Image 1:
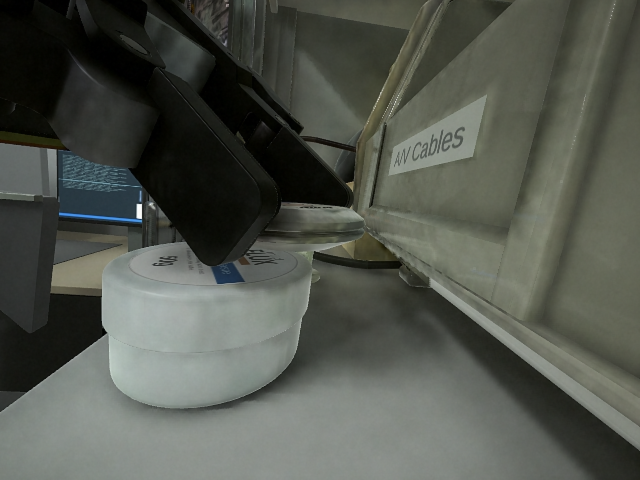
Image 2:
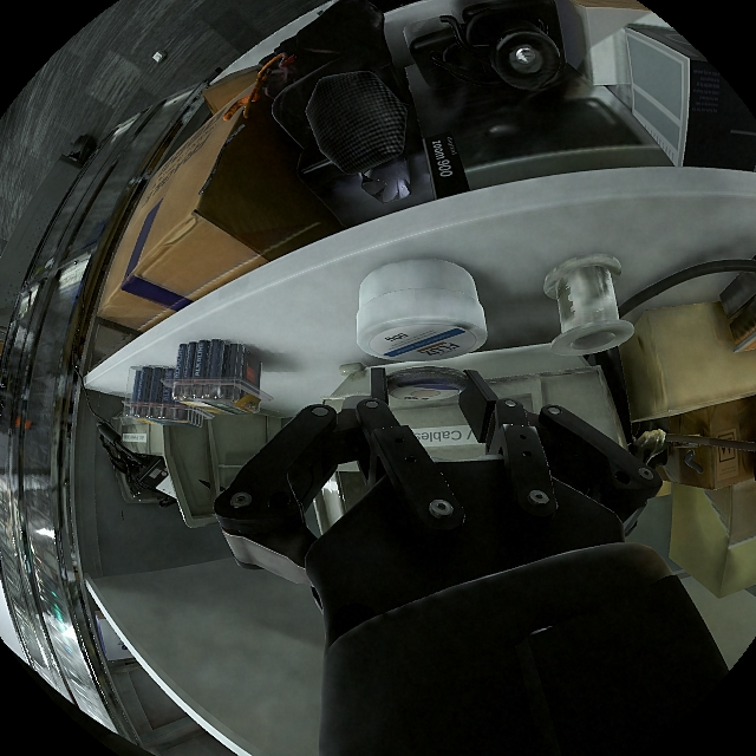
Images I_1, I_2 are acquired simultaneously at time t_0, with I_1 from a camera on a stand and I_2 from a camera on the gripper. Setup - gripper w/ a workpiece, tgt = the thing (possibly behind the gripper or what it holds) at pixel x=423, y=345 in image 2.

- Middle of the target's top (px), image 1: (223, 256)
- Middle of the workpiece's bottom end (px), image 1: (288, 241)
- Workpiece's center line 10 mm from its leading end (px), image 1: (289, 207)
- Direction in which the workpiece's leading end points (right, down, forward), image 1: [-0.06, 0.98, 0.17]
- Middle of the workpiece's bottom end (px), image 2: (424, 373)
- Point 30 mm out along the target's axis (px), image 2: (427, 411)
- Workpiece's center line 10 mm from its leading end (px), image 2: (425, 392)
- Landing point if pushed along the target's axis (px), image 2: (423, 358)
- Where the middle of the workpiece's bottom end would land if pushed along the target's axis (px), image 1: (286, 267)
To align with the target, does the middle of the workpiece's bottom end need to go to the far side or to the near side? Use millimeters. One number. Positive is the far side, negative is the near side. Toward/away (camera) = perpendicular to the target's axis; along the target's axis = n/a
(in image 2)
-20.7
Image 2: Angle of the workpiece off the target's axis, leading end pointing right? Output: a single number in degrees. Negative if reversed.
1
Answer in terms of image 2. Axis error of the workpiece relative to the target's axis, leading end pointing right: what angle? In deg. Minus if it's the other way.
1
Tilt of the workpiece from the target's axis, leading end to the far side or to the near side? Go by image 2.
Far side
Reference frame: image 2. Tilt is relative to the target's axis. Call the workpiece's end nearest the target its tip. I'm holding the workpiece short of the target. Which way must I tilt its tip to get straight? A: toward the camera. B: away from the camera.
A
